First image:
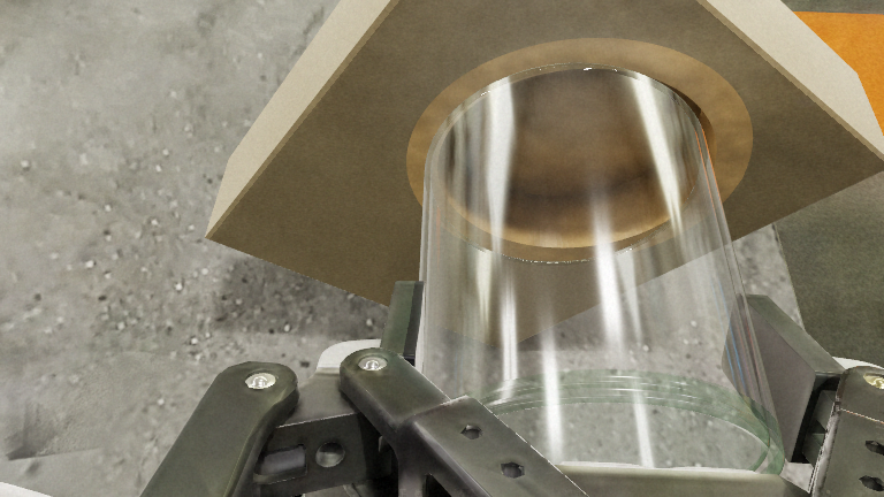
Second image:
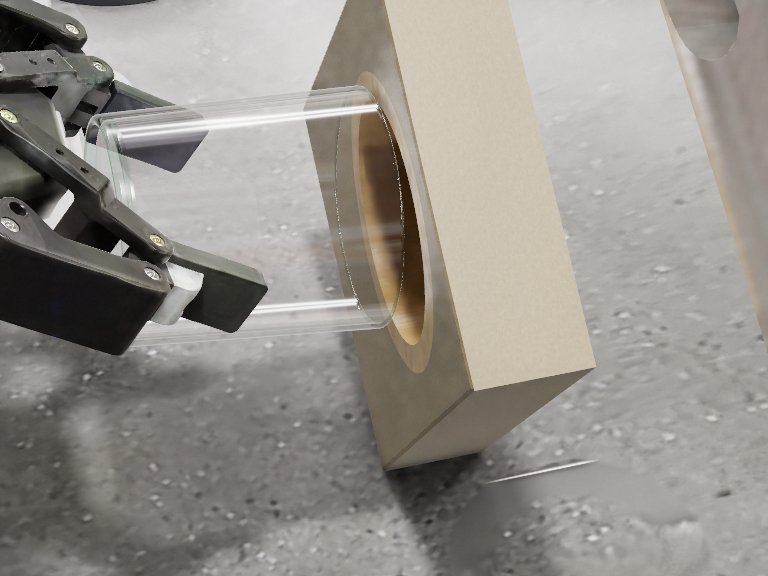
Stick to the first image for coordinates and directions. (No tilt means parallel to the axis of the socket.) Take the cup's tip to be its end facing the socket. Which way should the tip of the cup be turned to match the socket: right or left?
Right
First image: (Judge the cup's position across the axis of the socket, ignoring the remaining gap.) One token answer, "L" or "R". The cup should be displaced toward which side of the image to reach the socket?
R
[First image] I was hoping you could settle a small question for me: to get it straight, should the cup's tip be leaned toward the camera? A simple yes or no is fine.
Yes
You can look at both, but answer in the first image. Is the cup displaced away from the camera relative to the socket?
No
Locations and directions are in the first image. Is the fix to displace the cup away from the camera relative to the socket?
Yes
